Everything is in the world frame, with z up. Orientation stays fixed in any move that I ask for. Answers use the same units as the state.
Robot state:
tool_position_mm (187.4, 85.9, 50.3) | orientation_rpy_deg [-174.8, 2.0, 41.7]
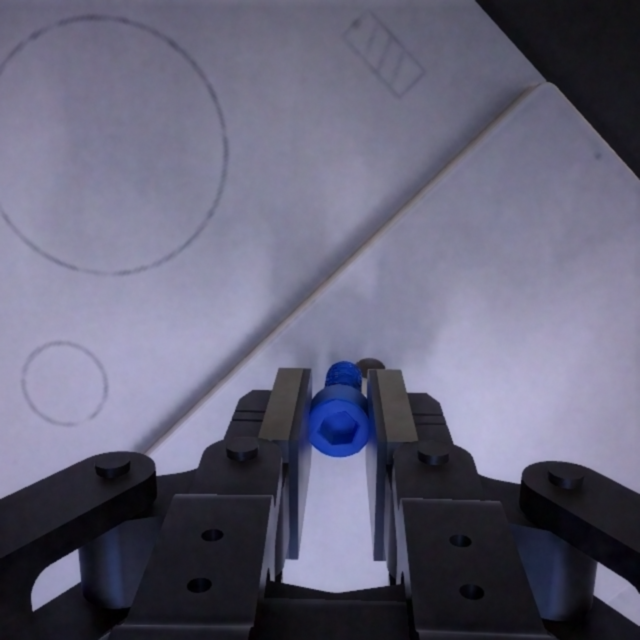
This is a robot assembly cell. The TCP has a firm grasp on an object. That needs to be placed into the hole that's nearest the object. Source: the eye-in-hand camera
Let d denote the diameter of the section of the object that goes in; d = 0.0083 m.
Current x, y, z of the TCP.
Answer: (187.4, 85.9, 50.3)
